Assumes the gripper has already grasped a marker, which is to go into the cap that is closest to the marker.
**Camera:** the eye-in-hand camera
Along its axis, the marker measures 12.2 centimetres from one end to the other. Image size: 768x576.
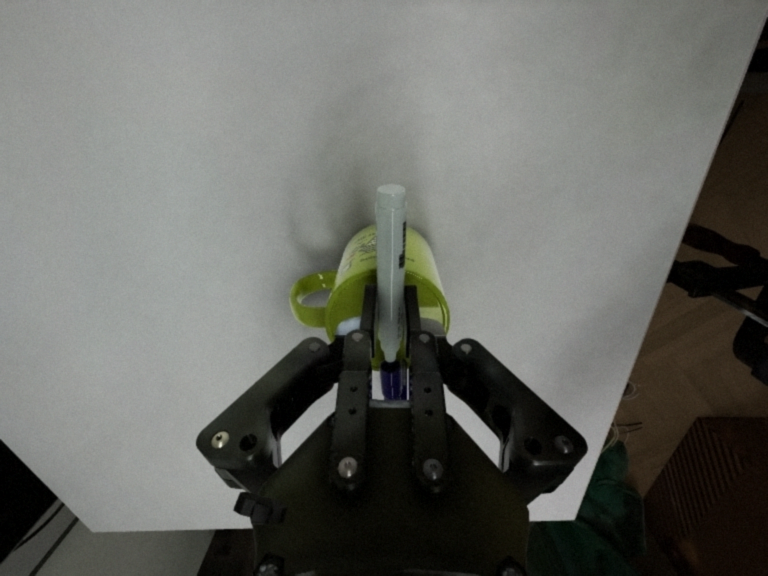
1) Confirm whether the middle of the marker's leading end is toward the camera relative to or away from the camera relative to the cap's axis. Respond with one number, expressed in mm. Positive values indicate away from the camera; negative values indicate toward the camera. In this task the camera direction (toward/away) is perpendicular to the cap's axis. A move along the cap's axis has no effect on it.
-1.5

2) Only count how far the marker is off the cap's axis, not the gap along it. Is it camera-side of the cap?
Yes.

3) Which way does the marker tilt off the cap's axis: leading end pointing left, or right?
left

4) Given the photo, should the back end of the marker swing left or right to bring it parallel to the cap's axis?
left

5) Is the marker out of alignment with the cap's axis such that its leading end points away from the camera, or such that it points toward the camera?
away

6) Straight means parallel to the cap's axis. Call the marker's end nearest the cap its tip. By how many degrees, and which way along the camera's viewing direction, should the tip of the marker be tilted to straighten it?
10.4° toward the camera
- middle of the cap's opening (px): (390, 365)
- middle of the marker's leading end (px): (390, 365)
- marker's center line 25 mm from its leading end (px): (390, 339)
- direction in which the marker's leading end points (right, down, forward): [0.01, 0.79, 0.61]
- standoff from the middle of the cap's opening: 1.7 mm
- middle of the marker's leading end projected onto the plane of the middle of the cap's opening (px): (390, 367)
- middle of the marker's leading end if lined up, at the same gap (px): (389, 363)
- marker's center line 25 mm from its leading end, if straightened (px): (388, 335)
